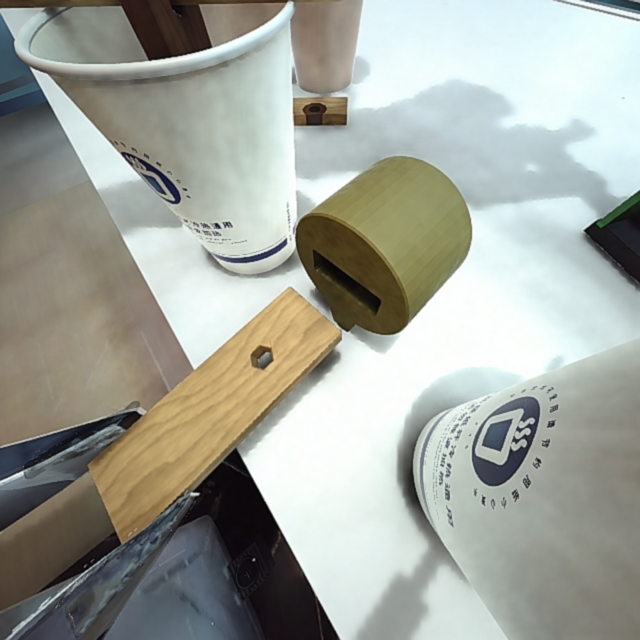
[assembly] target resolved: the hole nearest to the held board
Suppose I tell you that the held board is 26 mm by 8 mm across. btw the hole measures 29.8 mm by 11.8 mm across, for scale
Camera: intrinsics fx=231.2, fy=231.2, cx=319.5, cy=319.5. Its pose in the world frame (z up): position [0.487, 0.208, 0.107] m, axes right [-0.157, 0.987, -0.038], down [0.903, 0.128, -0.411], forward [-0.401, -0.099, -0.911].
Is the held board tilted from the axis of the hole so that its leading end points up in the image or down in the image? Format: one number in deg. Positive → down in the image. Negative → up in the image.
-1
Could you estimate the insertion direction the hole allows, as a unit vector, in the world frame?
[-0.81, 0.58, 0.00]
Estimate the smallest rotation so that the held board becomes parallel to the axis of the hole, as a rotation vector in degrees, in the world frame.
[-2, -3, 1]
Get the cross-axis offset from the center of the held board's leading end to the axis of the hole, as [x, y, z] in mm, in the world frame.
[0.9, 1.2, 6.1]
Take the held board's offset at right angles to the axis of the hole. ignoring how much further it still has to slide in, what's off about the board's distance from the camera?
it's too far
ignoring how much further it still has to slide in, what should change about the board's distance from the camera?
make it closer
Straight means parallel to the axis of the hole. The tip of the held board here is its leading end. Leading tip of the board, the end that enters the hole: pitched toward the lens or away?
Toward the lens
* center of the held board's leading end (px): (316, 311)
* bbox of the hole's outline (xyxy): [312, 248, 382, 317]
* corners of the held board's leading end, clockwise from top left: (289, 284), (343, 331), (343, 339), (294, 295)
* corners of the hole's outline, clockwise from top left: (312, 248), (382, 300), (375, 317), (314, 269)
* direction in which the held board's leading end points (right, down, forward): [0.71, -0.68, 0.21]
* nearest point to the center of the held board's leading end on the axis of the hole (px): (318, 306)
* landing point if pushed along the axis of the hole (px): (340, 289)
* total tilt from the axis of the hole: 4°
